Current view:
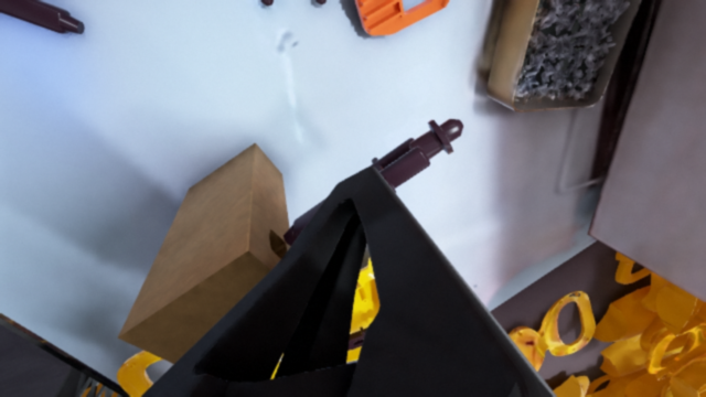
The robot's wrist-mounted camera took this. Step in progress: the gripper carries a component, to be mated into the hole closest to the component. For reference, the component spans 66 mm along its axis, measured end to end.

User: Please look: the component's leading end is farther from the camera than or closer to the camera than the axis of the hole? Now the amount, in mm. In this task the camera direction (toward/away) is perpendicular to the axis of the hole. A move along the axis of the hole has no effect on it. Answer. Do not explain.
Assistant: Closer, 1.9 mm

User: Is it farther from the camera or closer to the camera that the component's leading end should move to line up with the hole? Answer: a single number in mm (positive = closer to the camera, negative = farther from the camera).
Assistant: -1.9

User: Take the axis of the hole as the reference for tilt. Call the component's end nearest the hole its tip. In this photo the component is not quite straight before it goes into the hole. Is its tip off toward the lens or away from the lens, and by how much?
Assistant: Away from the lens, 11°

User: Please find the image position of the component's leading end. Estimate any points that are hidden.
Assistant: x=289, y=240

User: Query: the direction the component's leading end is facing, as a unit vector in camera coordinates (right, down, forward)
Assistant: [-0.80, 0.54, 0.25]

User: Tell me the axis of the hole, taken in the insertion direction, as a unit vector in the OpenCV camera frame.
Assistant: [-0.83, 0.55, 0.06]

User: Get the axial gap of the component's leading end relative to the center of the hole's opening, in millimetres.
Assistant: 4.8 mm

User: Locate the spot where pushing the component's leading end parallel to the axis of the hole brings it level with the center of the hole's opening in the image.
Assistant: x=277, y=247
